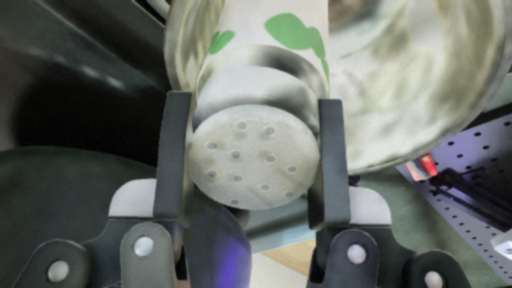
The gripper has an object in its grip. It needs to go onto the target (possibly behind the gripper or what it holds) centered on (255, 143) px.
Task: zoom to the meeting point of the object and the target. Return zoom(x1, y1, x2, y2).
zoom(120, 38, 370, 288)
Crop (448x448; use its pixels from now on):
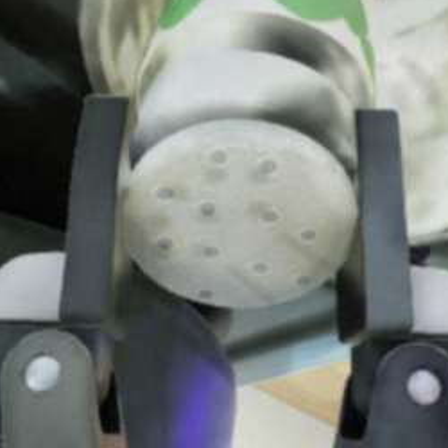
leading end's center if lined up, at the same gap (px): (240, 211)
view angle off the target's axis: 51 degrees
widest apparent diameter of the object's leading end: 232 px
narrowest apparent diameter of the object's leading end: 173 px
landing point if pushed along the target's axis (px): (242, 191)
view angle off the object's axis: 42 degrees
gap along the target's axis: 5 mm
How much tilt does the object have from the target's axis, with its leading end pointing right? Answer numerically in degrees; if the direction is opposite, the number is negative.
-5
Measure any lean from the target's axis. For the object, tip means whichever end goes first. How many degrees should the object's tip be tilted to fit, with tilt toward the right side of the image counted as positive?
5°
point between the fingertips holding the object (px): (240, 124)
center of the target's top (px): (243, 189)
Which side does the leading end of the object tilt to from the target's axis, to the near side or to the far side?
far side
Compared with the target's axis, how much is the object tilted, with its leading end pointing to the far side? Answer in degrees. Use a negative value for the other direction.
12
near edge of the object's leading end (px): (251, 116)
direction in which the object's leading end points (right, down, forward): [0.01, -0.64, 0.77]
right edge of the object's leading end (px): (352, 223)
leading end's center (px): (239, 213)
